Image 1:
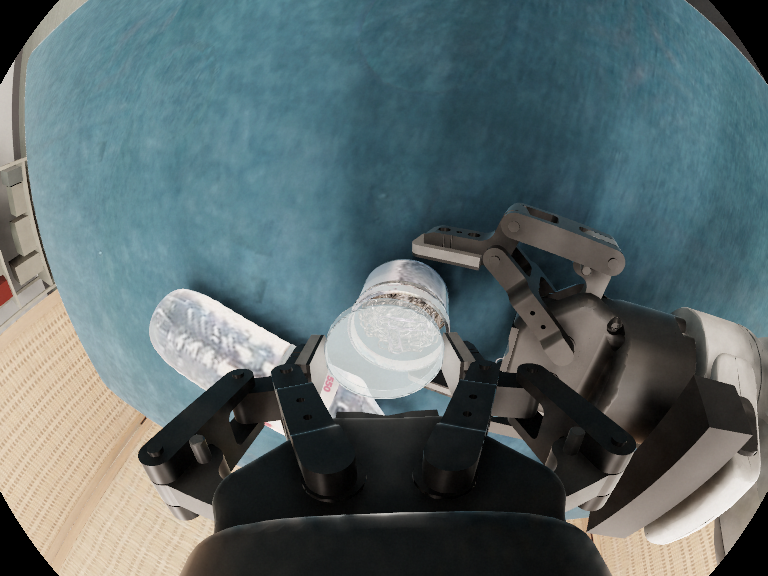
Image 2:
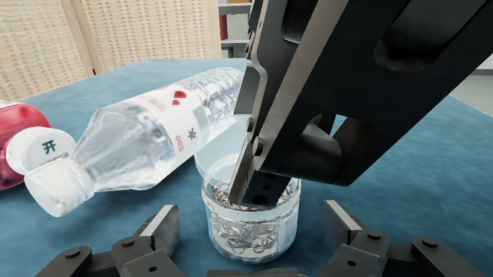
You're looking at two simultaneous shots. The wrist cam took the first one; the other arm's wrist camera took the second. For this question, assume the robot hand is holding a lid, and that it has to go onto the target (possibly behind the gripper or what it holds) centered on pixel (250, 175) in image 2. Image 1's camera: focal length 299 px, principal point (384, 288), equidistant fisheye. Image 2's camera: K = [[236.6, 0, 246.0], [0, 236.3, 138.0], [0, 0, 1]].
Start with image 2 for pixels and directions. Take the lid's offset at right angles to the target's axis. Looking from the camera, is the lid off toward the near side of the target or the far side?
Far side

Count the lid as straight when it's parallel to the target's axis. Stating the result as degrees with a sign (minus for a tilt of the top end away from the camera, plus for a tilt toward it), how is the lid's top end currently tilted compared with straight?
+11°

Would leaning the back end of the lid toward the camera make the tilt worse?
Yes

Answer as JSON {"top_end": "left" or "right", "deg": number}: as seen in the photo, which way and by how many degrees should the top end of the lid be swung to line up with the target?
{"top_end": "left", "deg": 4}

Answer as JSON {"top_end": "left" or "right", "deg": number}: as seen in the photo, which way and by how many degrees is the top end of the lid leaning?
{"top_end": "right", "deg": 4}
